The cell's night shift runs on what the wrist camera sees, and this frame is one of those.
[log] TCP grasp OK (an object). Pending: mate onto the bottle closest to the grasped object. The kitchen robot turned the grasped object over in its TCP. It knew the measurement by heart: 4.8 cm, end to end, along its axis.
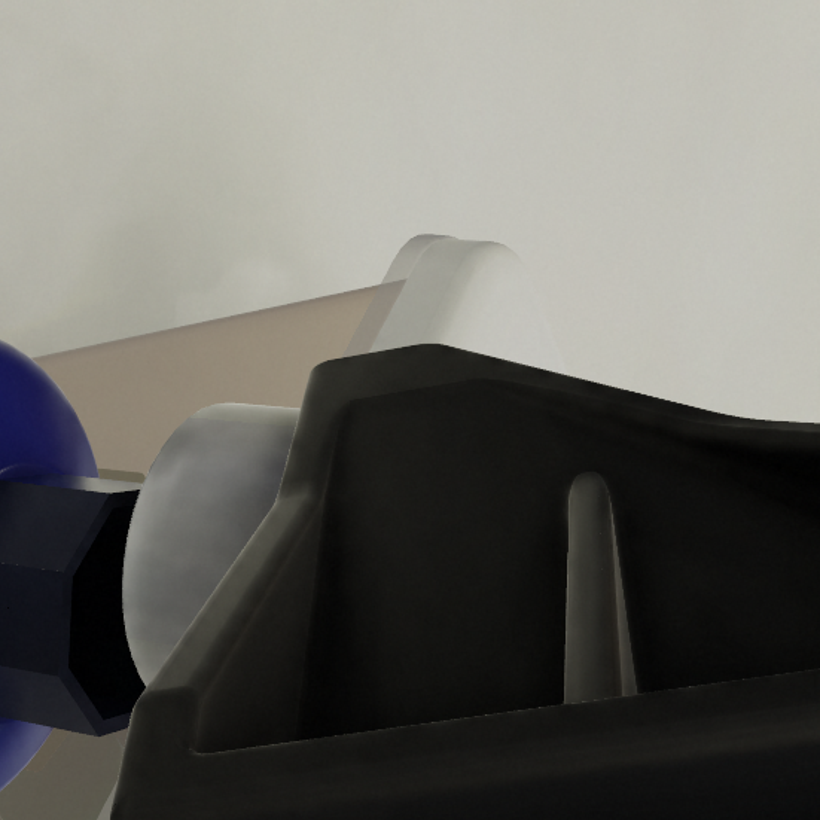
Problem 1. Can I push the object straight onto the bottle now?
No. Move the object 5.8 mm toward the bottom of the picture and 3.4 mm nearer to the camera. Then push it straight on.
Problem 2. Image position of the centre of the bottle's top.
[133, 609]
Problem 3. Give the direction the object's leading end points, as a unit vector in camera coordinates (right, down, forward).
[-0.85, -0.02, 0.52]
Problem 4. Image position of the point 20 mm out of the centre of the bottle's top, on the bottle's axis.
[319, 638]
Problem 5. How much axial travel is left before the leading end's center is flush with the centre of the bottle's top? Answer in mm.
5.4 mm
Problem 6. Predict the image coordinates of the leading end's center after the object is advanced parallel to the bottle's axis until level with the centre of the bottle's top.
[162, 550]
